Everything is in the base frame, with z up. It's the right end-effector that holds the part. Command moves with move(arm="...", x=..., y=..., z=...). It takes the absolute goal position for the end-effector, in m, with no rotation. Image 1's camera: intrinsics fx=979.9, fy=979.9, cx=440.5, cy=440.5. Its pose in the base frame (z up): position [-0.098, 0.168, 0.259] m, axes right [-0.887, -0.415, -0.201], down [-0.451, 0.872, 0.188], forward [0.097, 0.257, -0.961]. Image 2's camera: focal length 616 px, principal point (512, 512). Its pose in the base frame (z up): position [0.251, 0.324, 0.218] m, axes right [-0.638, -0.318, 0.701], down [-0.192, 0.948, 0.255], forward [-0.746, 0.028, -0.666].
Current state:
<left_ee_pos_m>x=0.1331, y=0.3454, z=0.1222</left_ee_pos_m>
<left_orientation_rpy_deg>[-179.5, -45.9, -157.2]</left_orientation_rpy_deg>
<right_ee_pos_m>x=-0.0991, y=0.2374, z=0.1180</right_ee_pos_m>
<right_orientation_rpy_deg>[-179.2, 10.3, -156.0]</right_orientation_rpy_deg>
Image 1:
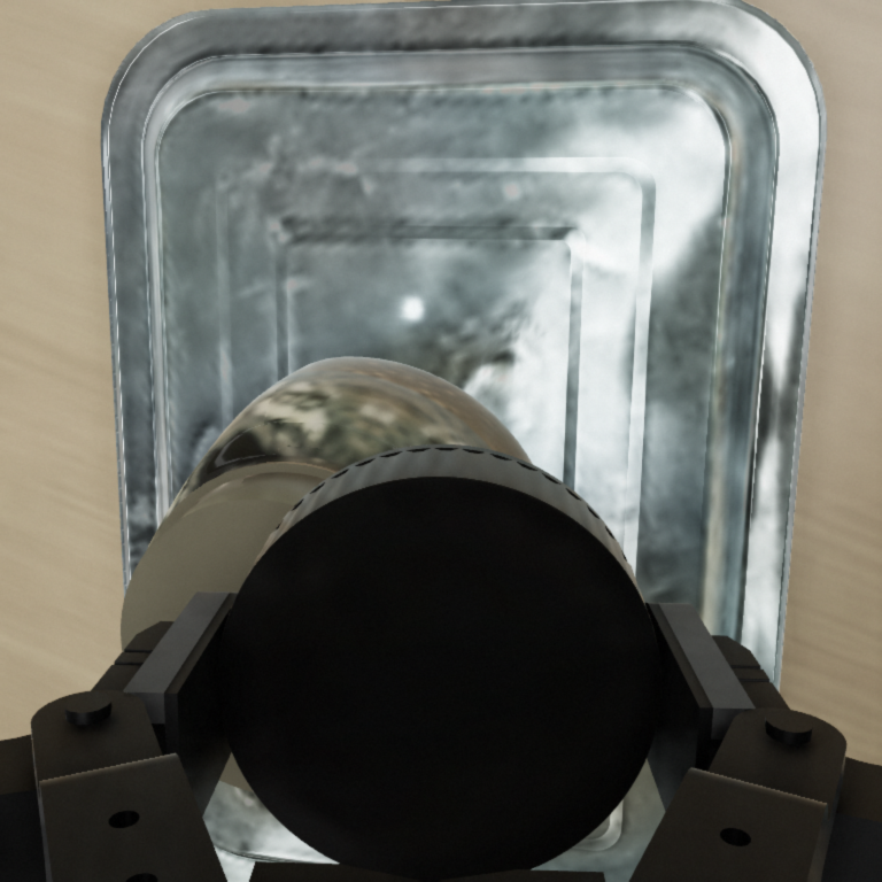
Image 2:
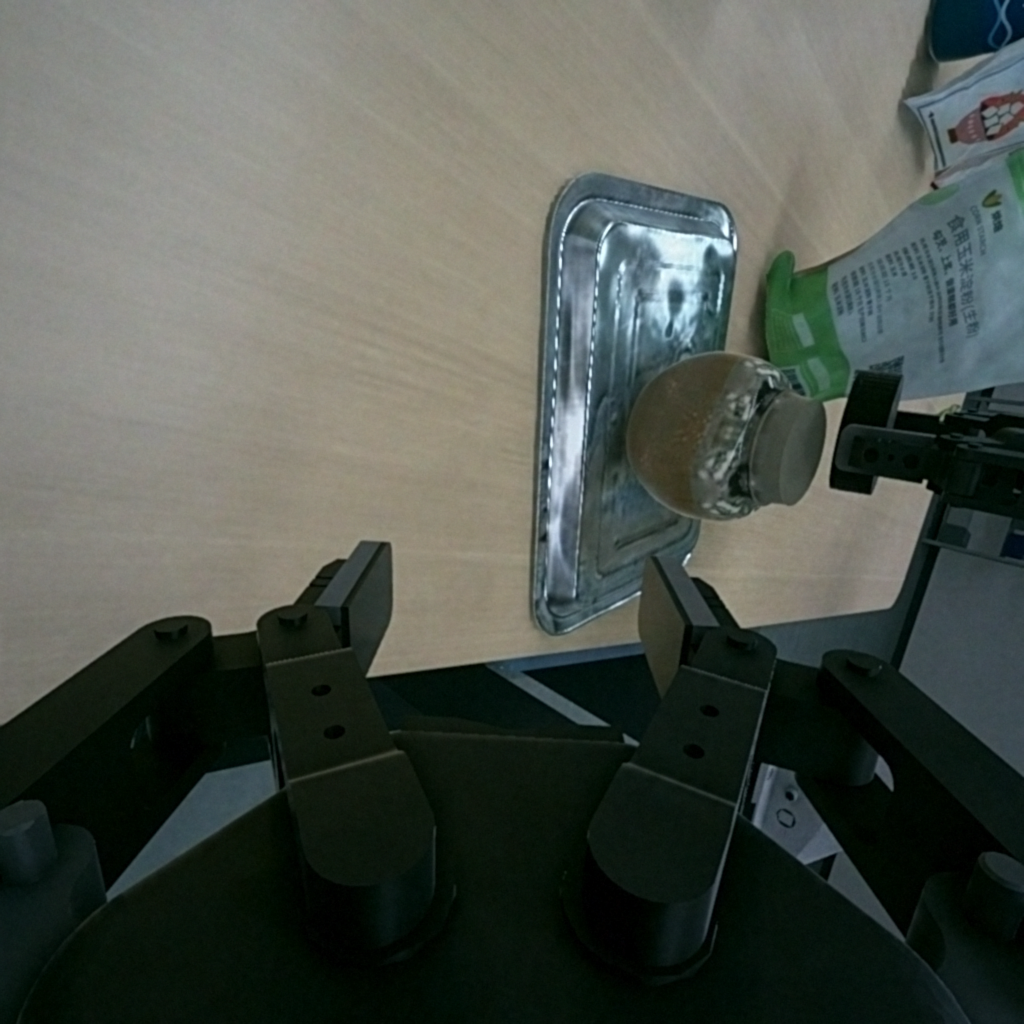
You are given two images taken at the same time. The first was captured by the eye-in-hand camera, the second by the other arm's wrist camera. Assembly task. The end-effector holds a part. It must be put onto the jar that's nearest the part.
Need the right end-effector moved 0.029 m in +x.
move(arm="right", x=-0.0701, y=0.2374, z=0.1180)
